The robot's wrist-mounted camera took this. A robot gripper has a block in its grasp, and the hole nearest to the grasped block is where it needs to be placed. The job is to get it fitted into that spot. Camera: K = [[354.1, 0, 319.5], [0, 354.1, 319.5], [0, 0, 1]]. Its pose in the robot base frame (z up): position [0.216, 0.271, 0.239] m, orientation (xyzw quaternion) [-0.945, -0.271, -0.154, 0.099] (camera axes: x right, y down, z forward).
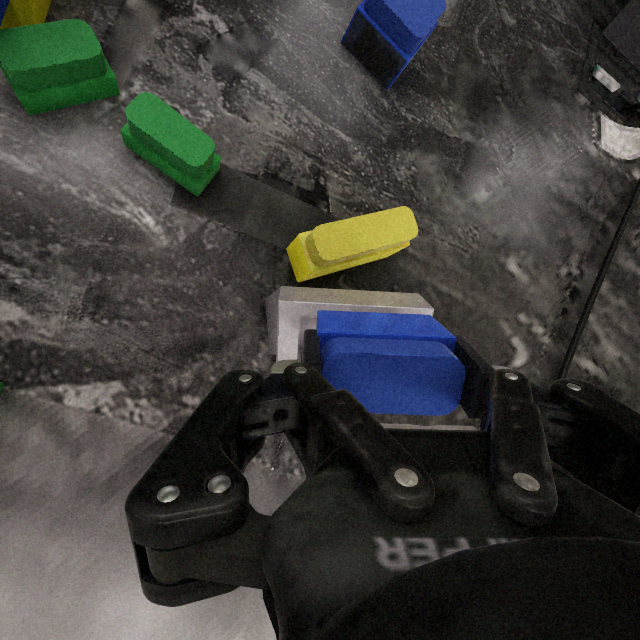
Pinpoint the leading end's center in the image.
(372, 339)
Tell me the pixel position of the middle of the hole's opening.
(350, 342)
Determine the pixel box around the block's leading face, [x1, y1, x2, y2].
[314, 309, 431, 367]
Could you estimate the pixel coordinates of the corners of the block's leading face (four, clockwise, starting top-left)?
(317, 309), (431, 314), (424, 367), (314, 362)
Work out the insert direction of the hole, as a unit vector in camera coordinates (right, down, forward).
[-0.04, -0.35, 0.93]
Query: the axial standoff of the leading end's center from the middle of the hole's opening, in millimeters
20
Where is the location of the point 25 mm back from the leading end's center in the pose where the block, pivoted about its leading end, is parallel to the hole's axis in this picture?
(380, 359)
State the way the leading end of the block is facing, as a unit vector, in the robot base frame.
[0.07, 0.49, -0.87]
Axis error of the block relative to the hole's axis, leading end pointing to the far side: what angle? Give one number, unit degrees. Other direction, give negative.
5
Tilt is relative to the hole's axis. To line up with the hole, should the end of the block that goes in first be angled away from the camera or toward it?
toward
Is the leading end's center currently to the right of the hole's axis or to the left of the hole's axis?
right
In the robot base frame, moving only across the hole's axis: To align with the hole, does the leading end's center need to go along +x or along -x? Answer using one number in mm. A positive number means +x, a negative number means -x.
-1
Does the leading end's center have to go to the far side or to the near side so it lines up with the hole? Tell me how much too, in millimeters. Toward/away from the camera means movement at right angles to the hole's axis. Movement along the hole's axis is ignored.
7 mm to the far side
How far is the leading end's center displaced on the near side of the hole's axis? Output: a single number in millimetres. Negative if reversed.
7
